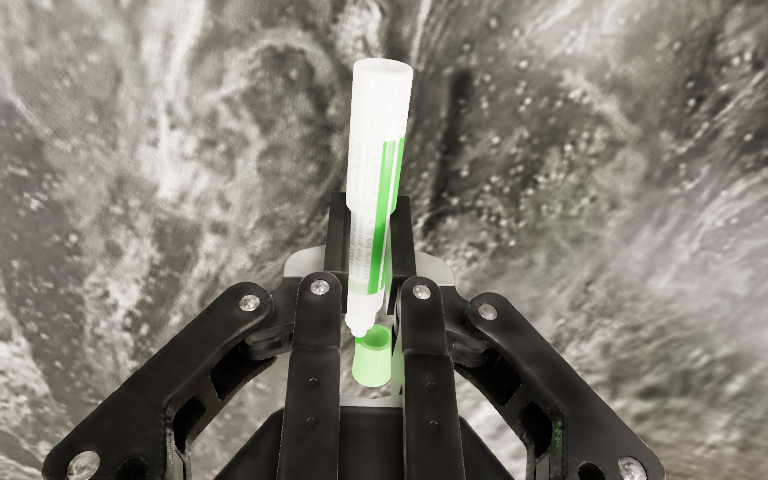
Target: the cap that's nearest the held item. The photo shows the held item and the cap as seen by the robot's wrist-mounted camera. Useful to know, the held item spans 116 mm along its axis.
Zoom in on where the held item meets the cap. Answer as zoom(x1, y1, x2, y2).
zoom(290, 230, 410, 350)
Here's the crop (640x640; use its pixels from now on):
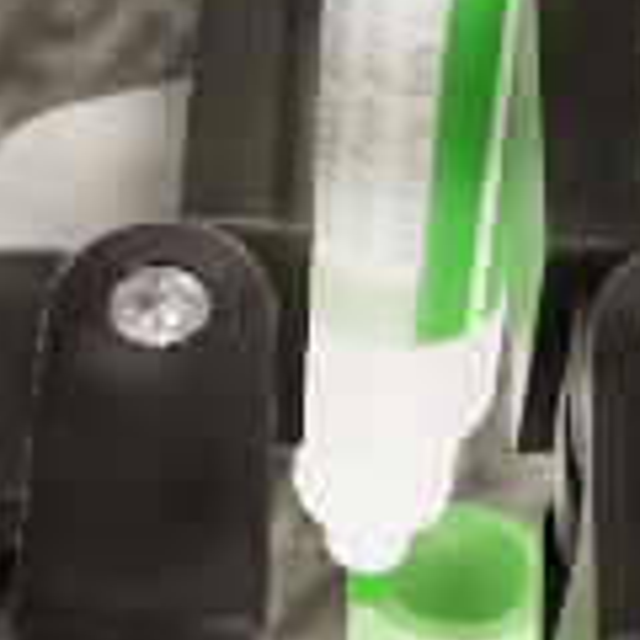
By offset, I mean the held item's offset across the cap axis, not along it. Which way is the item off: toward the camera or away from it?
Toward the camera, 5.2 mm.
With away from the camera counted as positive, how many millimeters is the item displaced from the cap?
-5.2 mm
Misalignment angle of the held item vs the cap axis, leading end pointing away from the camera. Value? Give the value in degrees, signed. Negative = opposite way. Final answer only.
+5
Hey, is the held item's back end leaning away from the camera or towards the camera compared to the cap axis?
Towards
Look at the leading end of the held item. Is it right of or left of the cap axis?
Left
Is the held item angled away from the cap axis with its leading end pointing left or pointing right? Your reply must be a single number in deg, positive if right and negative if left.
-1
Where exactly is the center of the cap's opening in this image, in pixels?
[456, 569]
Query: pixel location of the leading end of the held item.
[363, 593]
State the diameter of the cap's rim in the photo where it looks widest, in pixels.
152
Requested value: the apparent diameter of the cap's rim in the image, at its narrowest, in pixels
107
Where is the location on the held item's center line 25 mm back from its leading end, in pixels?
[384, 370]
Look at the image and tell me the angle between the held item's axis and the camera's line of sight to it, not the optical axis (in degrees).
41
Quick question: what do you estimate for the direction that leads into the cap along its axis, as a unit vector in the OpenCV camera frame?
[-0.09, 0.85, 0.52]
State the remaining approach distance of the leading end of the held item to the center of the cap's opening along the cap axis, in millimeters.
1.5 mm
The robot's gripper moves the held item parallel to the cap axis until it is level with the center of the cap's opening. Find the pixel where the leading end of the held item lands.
[362, 606]
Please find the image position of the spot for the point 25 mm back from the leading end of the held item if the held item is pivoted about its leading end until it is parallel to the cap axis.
[382, 351]
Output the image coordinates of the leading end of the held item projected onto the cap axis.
[457, 556]
